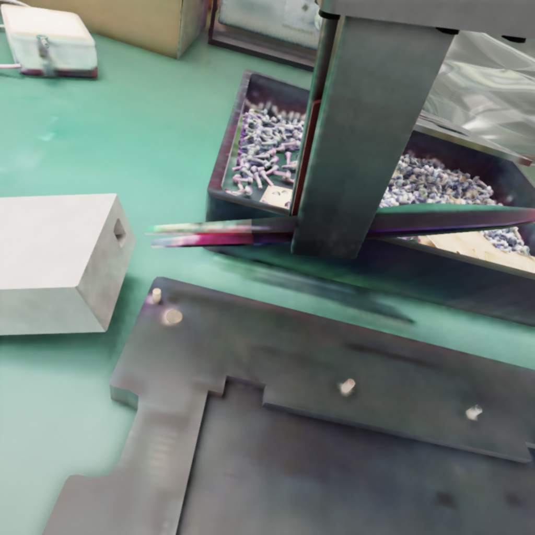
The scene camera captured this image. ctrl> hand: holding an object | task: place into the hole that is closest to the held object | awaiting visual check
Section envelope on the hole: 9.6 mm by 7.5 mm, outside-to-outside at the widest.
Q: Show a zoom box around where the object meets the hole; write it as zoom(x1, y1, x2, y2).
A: zoom(40, 130, 240, 330)
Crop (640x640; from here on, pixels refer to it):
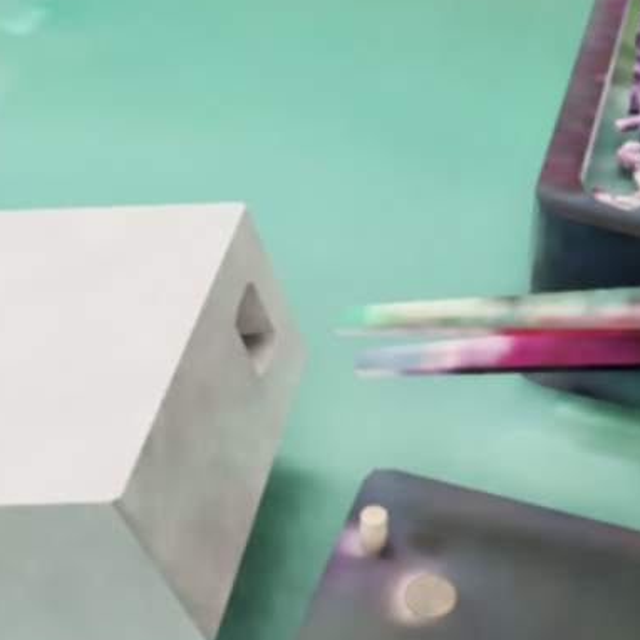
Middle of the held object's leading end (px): [347, 342]
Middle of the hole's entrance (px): [256, 329]
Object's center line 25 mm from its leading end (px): [570, 330]
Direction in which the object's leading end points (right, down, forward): [-1.00, 0.05, 0.03]
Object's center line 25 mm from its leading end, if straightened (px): [571, 335]
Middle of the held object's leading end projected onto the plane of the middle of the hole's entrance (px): [239, 346]
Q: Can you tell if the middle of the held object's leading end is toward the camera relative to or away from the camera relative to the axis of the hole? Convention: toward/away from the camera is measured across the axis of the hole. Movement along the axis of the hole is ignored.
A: Toward
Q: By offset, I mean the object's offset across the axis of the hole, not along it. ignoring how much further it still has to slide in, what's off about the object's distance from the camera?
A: it's too close
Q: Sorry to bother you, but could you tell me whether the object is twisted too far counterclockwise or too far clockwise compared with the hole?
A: Counterclockwise
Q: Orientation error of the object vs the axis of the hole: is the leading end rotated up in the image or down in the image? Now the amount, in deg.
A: Down, 1 deg
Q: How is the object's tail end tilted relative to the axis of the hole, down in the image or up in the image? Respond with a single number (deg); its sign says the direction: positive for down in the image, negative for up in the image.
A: -1
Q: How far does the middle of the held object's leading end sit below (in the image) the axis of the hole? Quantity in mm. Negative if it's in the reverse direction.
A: 1.9
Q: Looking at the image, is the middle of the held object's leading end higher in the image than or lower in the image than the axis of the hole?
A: Lower
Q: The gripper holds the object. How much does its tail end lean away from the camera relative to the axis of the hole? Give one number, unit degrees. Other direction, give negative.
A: -1
